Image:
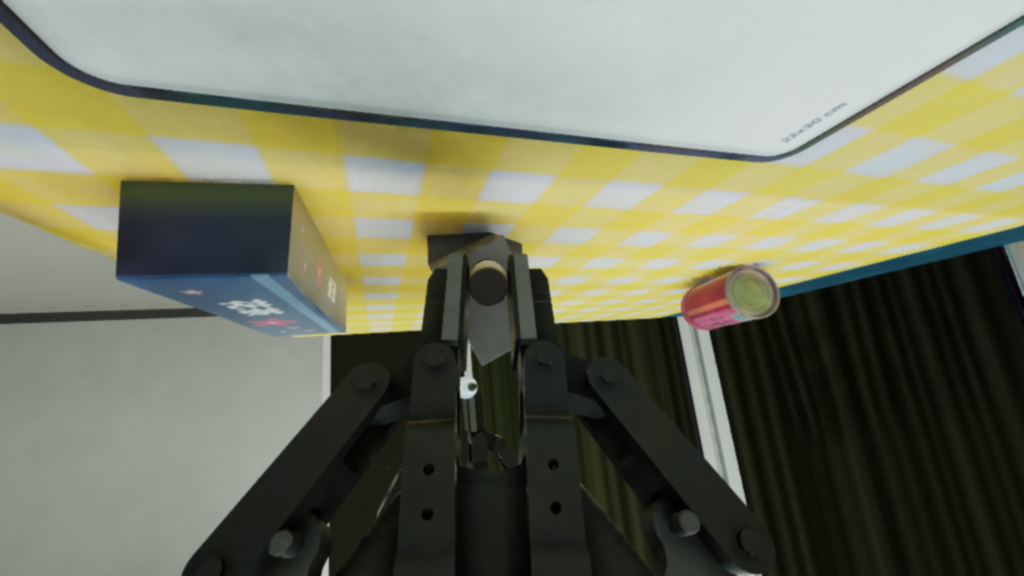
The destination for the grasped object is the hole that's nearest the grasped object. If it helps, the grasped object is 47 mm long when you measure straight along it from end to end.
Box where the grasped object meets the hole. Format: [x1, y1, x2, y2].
[430, 210, 580, 360]
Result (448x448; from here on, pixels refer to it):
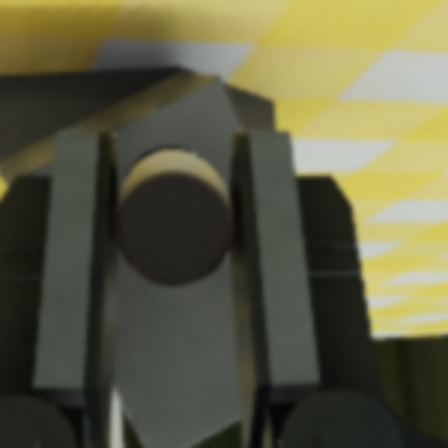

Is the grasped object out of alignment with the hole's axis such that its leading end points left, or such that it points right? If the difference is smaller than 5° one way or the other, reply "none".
Right

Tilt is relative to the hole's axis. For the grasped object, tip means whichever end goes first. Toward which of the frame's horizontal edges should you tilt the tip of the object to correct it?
Toward the top edge

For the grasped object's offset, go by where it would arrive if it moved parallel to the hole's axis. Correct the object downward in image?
Yes

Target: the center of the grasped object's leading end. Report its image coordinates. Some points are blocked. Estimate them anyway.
(172, 200)

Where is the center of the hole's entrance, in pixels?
(170, 195)

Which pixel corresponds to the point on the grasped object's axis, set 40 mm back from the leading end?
(173, 222)

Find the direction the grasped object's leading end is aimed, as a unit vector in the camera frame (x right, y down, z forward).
[-0.06, -0.09, 0.99]

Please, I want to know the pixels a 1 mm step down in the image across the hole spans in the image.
5.9

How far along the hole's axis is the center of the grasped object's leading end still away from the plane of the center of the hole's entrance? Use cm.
Unclear from nearly end-on: about 0.9 to 3 cm. A side view would help.

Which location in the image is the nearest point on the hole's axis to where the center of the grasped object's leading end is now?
(193, 208)

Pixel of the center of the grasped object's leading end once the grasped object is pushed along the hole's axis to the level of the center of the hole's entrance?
(151, 187)
